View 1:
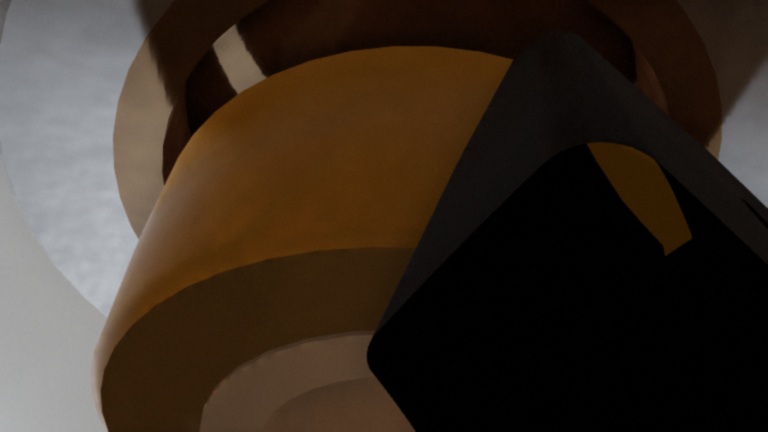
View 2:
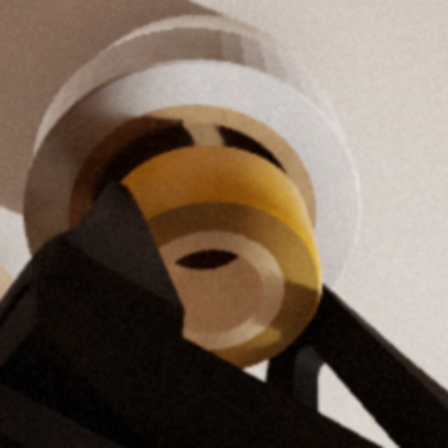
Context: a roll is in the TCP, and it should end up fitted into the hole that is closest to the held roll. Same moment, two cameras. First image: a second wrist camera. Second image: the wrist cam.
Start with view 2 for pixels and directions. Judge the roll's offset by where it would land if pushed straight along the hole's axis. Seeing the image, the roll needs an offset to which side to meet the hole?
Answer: The left
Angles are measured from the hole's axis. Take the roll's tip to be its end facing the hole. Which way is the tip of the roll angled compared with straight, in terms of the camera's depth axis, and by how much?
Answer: Toward the camera, 5°
